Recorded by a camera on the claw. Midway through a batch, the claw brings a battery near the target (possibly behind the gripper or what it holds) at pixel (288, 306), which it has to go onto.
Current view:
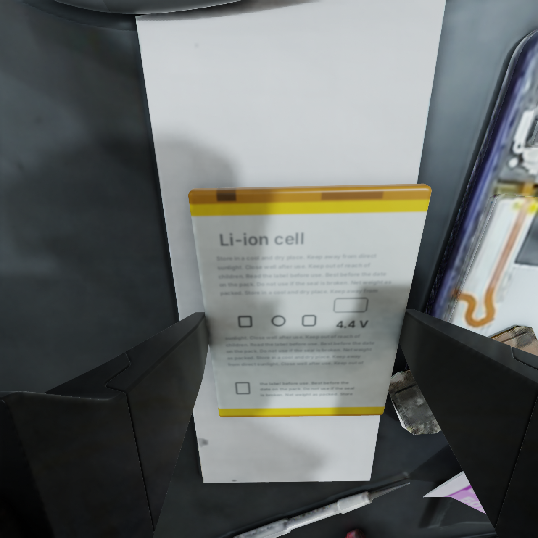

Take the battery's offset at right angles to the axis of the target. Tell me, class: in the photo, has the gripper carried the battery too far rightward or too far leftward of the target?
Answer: It has carried it too far rightward.
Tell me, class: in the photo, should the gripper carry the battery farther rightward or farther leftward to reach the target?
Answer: It should carry it farther leftward.
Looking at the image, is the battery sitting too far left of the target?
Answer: No
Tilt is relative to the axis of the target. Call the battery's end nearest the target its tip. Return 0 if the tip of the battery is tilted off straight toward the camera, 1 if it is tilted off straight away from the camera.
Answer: 0
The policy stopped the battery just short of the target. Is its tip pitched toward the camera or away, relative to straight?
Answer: Its tip is pitched toward the camera.
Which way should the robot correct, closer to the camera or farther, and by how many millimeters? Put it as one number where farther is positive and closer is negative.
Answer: +9.9 mm
